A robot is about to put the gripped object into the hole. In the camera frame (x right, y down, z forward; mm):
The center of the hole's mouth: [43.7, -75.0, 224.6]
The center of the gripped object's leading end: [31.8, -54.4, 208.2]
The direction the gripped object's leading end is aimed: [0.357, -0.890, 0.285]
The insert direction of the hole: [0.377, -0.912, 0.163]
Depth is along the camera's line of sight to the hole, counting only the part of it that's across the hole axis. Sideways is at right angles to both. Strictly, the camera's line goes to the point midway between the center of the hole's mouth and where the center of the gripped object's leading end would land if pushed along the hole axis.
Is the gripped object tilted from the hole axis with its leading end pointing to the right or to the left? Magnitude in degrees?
1° left
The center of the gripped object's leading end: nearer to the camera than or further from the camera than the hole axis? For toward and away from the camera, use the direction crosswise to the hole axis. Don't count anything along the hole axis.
Nearer
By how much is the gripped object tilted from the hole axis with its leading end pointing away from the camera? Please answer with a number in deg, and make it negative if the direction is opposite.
+7
